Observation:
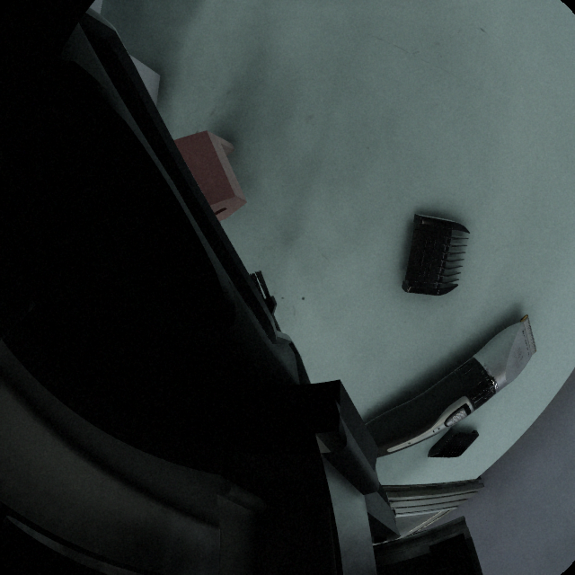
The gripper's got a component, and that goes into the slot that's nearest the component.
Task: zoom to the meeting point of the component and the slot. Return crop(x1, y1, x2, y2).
crop(170, 190, 280, 300)
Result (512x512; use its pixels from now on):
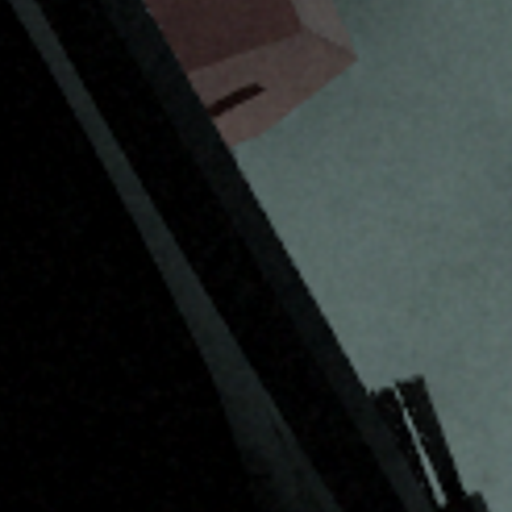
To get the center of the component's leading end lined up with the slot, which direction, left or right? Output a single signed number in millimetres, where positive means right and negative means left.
-4.0
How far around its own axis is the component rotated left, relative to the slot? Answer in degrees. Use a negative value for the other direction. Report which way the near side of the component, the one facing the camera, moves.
8
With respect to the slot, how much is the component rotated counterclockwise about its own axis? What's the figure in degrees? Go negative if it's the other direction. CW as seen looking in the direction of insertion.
8
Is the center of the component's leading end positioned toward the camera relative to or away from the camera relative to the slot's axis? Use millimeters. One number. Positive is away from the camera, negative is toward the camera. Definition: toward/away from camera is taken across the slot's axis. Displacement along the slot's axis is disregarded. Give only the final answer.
8.8
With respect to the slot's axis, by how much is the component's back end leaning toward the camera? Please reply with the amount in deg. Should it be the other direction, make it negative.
5
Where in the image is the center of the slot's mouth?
[199, 119]
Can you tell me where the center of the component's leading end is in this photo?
[366, 392]
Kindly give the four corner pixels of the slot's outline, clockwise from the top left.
[130, 149], [250, 82], [268, 88], [152, 153]
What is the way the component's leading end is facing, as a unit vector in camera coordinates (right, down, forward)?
[-0.39, -0.92, 0.01]
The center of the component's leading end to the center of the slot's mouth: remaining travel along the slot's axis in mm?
28.4 mm
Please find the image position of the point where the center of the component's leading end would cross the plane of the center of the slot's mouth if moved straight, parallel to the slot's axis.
[247, 124]
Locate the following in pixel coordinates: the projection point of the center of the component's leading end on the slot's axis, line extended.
[325, 408]
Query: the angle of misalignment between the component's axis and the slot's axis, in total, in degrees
5 degrees
